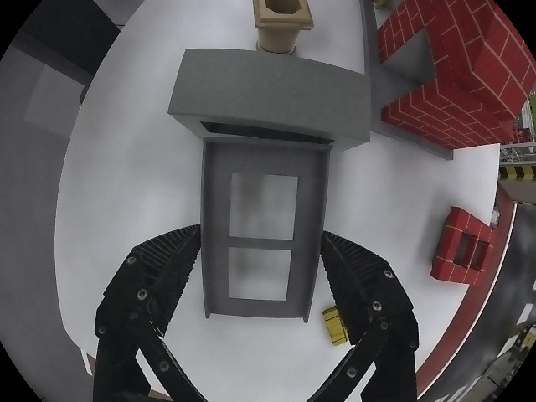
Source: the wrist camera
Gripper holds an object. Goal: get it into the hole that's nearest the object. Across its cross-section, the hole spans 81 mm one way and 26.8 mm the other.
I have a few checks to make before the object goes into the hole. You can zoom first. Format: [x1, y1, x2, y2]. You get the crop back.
[140, 50, 420, 330]
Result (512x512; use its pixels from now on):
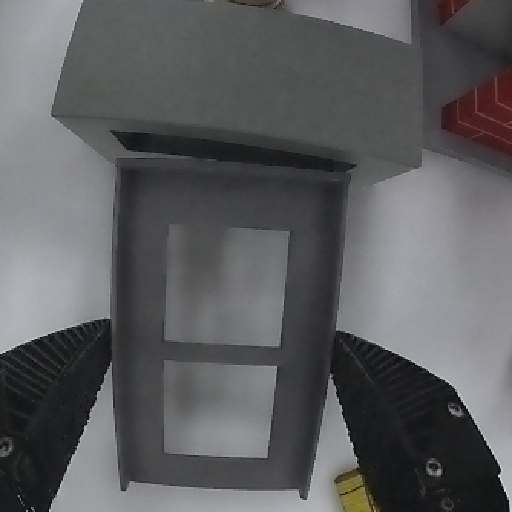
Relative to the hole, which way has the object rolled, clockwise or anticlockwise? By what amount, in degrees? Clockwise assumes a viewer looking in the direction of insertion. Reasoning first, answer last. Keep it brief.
Across its leading end, its midline runs from (124, 163) to (340, 177)
Matched to the hole, that would run from (124, 162) to (339, 177)
So it's rolled about 1° anticlockwise
So: anticlockwise, 1 degree
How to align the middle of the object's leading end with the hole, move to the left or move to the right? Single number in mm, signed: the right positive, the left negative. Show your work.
Leading end at (233, 167), hole at (232, 153)
Gap along the axis ≈ 3.8 mm
Pushed straight in, it lands at (234, 157)
Its miss has a component of 2.1 px to the right
Scale that way ≈ 2.84 px/mm
Offset = 2.1 / 2.84 = 0.7 mm
So: -0.7
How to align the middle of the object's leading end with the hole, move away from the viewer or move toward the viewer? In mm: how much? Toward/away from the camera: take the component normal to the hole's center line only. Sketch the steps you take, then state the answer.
Leading end at (233, 167), hole at (232, 153)
Gap along the axis ≈ 3.8 mm
Pushed straight in, it lands at (234, 157)
Its miss has a component of 3.5 px away from the viewer
Scale that way ≈ 0.68 px/mm
Offset = 3.5 / 0.68 = 5.1 mm
So: toward, 5.1 mm
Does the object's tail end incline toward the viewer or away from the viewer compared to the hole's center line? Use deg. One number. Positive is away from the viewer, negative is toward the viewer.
+4
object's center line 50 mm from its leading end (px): (224, 305)
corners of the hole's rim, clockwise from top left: (109, 130), (358, 165), (333, 178), (127, 150)
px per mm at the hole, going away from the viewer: 0.7
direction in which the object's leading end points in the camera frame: [0.06, -0.99, -0.14]
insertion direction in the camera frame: [0.13, -0.99, -0.07]
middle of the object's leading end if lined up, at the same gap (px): (231, 164)
